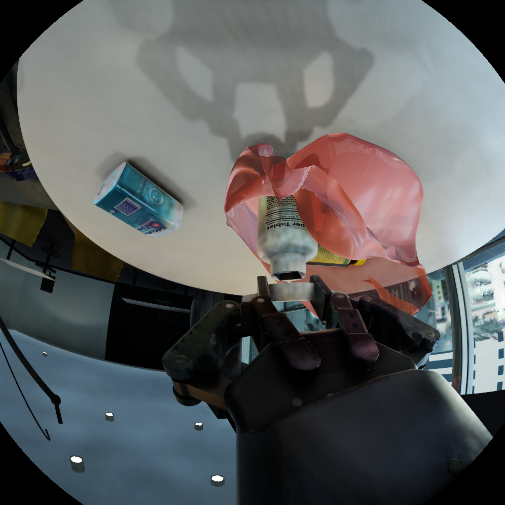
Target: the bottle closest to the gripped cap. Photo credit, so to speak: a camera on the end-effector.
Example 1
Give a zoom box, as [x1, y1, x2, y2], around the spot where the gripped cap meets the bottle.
[240, 210, 340, 310]
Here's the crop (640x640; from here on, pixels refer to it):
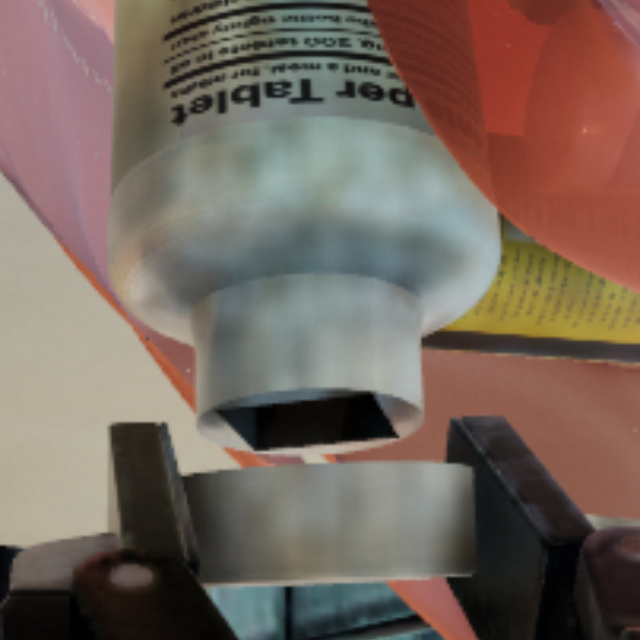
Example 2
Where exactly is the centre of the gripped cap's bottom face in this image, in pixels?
(314, 479)
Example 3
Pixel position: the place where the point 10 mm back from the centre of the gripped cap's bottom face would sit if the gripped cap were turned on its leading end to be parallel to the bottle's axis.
(316, 558)
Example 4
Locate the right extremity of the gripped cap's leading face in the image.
(472, 470)
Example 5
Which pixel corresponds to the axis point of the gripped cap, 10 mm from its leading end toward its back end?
(317, 559)
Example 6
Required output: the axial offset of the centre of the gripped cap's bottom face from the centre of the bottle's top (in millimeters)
11.0 mm
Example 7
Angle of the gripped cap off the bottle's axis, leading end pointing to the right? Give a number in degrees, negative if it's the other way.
-0.7
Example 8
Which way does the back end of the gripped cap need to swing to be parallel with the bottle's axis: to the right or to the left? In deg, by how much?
left, 0.7°
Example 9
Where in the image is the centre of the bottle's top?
(310, 424)
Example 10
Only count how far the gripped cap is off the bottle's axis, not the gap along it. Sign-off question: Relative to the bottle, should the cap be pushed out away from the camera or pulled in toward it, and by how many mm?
Out away from the camera, 12.8 mm
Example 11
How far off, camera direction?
12.8 mm too close to the camera.
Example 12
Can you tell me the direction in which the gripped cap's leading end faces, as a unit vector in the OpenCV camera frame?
[-0.01, -0.97, 0.24]
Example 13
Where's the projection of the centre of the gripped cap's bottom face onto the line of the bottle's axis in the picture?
(312, 503)
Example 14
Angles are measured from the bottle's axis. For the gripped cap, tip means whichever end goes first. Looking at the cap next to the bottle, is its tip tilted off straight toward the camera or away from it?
Its tip is tilted off toward the camera.
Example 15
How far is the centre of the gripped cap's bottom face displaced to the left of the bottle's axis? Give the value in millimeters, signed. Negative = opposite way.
-0.3
